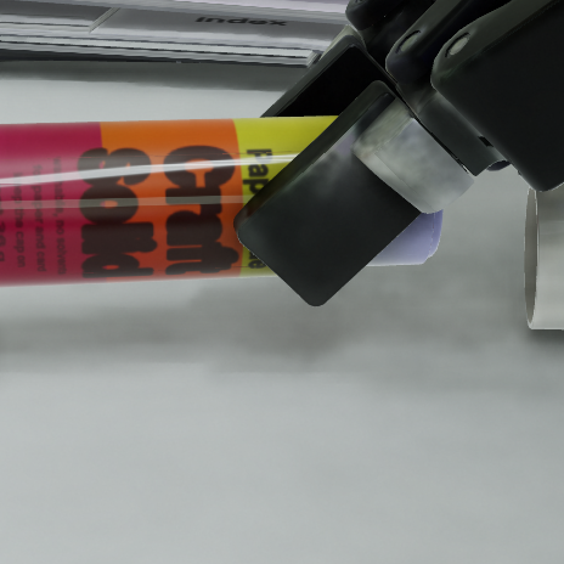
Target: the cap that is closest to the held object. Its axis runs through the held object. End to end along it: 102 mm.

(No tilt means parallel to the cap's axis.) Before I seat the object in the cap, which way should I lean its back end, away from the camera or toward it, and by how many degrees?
Away from the camera, by 11 degrees.
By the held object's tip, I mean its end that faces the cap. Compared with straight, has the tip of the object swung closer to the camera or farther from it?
farther
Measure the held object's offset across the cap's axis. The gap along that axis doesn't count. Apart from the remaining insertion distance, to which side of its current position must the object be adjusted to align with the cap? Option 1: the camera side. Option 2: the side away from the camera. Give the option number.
2
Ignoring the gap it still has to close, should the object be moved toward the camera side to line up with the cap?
No
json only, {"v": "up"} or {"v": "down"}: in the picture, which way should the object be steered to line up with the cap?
{"v": "down"}
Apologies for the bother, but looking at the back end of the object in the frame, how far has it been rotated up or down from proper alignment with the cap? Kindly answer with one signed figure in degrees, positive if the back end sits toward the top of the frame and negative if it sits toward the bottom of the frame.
-2°
